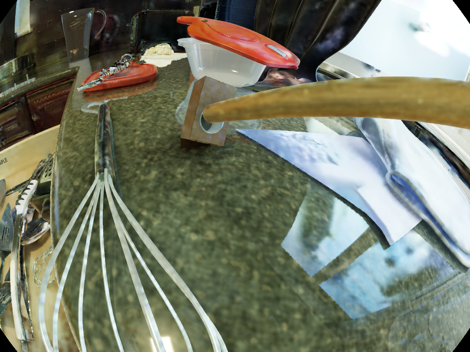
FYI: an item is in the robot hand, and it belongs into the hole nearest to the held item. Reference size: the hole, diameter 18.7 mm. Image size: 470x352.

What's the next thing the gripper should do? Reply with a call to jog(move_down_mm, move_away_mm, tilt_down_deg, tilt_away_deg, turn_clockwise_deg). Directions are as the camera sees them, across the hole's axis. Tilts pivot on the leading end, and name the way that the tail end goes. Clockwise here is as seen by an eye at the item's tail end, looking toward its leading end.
jog(4.9, 5.8, 0, -2, 0)

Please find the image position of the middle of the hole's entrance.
[212, 120]

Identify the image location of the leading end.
[210, 113]

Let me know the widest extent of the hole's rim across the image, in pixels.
24 px

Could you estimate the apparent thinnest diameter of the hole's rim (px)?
22 px

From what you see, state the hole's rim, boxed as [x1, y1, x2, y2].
[200, 108, 222, 132]

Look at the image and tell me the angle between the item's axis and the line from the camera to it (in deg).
26°

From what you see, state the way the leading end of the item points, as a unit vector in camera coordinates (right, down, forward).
[-0.55, -0.20, 0.81]

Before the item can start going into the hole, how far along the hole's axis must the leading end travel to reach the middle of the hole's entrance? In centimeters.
1.12 cm

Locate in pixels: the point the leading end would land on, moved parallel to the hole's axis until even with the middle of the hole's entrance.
[204, 114]
